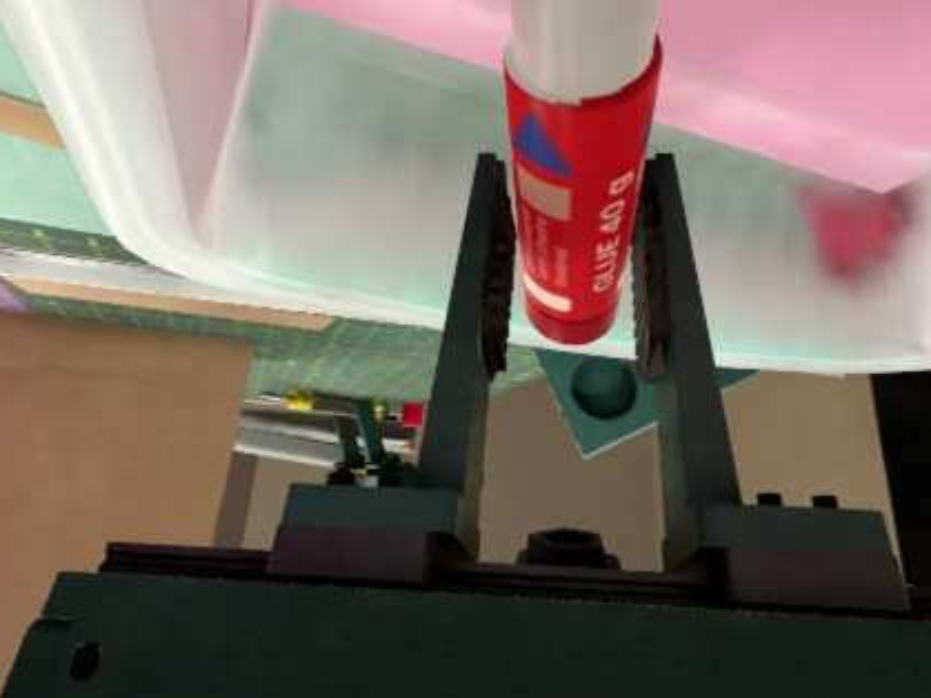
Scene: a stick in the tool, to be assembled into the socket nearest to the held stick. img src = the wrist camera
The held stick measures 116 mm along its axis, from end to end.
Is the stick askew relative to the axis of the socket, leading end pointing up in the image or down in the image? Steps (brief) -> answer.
Leading end at (570, 303)
50 mm back along its center line: (564, 193)
If it were straight, that would be at (561, 232)
The difference has a component of 41.7 px up in the image
At about 4.03 px/mm, that's 41.7 / 4.03 = 10.3 mm
Its rear end leans asin(10.3 / 50) = 12° that way, so its leading end points down in the image
So: down
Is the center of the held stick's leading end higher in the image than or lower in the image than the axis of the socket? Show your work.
Leading end at (570, 303), socket at (602, 384)
Gap along the axis ≈ 103.4 mm
Pushed straight in, it lands at (579, 373)
Its miss has a component of 11.1 px up in the image
Scale that way ≈ 2.23 px/mm
Offset = 11.1 / 2.23 = 5.0 mm
So: higher
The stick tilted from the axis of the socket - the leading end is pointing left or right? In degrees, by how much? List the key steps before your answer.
Leading end at (570, 303)
50 mm back along its center line: (564, 193)
If it were straight, that would be at (561, 232)
The difference has a component of 4.4 px right
At about 4.49 px/mm, that's 4.4 / 4.49 = 1.0 mm
Its rear end leans asin(1.0 / 50) = 1° that way, so its leading end points left
So: 1° left
